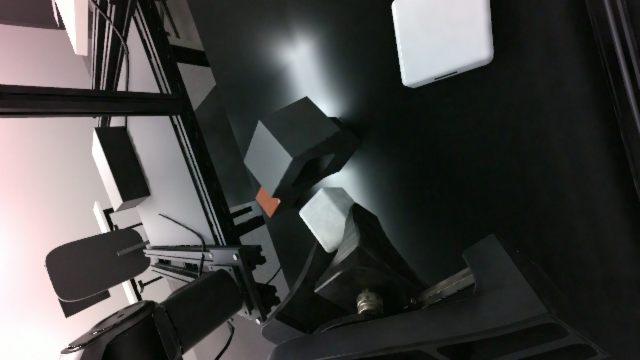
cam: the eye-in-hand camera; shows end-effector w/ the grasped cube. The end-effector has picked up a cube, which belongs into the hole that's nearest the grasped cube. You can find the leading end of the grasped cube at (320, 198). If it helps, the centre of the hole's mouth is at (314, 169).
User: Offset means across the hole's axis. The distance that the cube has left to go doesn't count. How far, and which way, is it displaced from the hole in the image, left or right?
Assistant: 10.4 mm left
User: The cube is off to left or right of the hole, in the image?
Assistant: Left
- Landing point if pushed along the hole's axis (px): (303, 178)
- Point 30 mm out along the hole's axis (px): (340, 199)
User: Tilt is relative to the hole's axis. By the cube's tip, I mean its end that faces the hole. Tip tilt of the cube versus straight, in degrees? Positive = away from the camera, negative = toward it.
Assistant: +4°
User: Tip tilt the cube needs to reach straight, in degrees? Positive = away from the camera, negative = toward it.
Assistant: -4°
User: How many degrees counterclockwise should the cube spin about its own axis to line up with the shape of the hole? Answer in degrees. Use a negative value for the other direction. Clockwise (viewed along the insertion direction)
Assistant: 18
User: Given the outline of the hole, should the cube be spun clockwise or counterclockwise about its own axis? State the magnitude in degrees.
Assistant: 18° counterclockwise
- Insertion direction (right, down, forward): [-0.63, -0.72, 0.28]
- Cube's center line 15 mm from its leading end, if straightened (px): (333, 213)
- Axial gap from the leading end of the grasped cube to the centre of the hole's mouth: 20.0 mm
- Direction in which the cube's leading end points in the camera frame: [-0.60, -0.72, 0.35]
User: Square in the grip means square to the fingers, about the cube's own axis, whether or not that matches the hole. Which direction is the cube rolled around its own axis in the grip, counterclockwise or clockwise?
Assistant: Clockwise
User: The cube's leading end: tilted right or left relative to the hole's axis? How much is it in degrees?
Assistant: 1° right
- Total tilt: 4°
